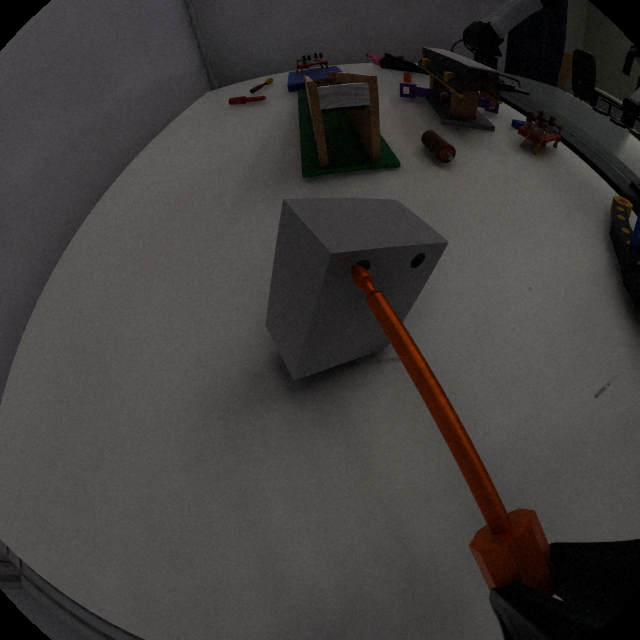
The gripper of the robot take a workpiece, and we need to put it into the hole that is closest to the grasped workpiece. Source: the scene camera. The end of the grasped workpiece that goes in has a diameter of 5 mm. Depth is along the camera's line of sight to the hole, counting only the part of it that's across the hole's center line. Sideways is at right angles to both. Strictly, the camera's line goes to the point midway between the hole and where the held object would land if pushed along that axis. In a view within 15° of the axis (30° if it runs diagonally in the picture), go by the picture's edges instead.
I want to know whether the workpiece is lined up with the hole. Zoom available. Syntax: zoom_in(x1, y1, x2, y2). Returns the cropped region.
zoom_in(290, 200, 460, 370)
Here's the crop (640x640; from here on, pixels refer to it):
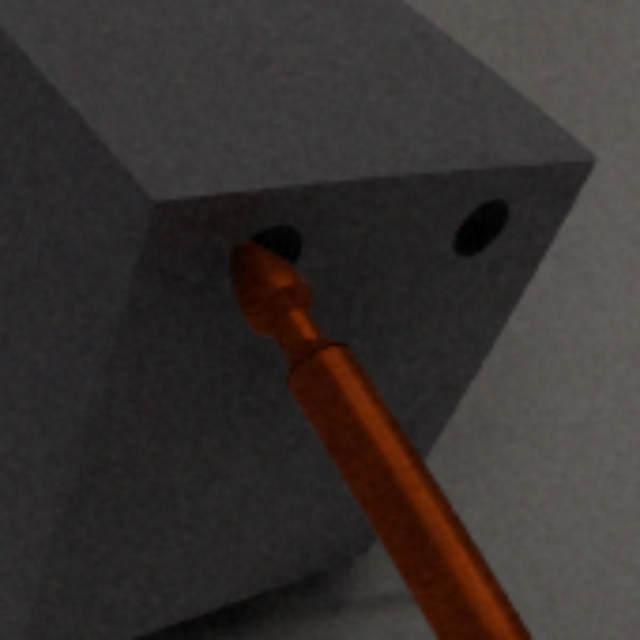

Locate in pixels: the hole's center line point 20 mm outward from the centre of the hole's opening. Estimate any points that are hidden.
[424, 445]

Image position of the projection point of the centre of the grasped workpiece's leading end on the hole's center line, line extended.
[275, 270]

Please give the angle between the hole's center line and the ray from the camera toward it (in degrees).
55°

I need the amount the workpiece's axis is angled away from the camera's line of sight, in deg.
56°

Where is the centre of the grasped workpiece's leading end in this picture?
[241, 248]

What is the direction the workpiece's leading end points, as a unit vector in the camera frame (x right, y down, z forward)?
[-0.39, -0.79, 0.48]

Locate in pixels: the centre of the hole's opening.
[265, 260]

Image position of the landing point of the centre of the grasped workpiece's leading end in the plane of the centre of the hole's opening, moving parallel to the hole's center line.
[232, 238]

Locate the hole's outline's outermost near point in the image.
[248, 240]

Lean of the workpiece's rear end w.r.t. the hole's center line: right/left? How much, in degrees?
left, 6°

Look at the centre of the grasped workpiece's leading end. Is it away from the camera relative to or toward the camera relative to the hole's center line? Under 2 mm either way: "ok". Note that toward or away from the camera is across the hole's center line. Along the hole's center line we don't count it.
toward

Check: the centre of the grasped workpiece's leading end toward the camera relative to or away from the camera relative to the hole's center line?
toward

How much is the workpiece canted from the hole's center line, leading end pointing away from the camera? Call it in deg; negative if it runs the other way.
-1
